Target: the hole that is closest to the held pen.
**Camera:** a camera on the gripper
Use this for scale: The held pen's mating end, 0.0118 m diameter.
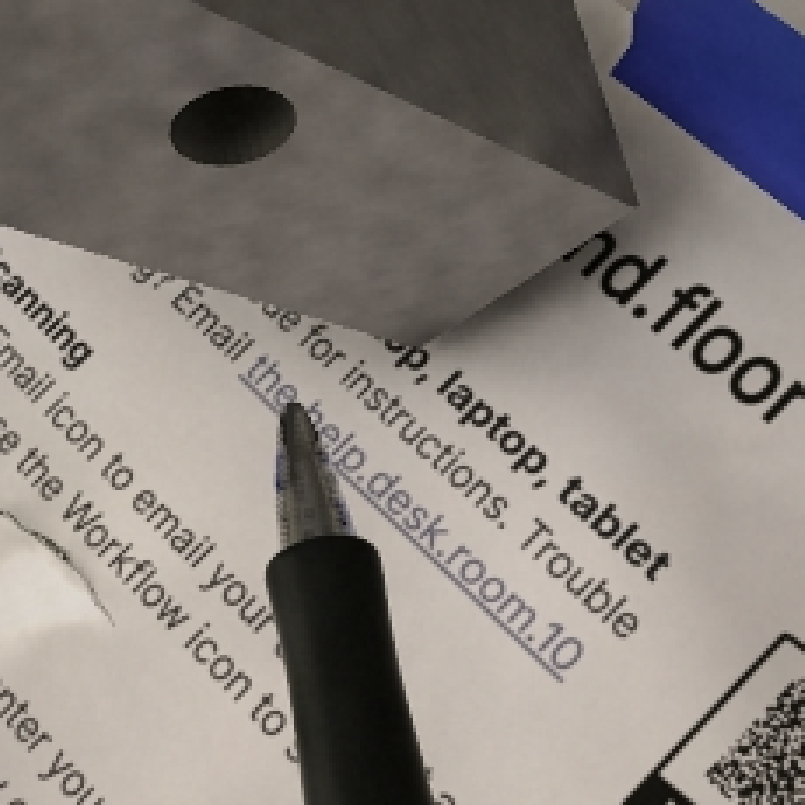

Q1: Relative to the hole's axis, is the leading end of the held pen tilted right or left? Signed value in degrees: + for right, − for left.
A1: +0.7

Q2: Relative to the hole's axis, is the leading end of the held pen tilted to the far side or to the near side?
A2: far side

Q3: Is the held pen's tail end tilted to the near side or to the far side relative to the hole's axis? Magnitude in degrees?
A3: 6.2° to the near side

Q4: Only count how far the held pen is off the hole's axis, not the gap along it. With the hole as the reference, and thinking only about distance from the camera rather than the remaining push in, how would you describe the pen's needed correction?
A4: Closer to the camera

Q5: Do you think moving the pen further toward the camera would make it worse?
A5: No
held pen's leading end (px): [292, 407]
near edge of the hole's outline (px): [225, 87]
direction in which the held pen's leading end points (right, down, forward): [-0.19, -0.86, 0.47]
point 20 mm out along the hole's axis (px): [265, 281]
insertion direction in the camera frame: [-0.20, -0.91, 0.37]
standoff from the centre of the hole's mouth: 33.2 mm
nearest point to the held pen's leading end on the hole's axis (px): [288, 391]
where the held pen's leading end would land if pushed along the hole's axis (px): [238, 148]
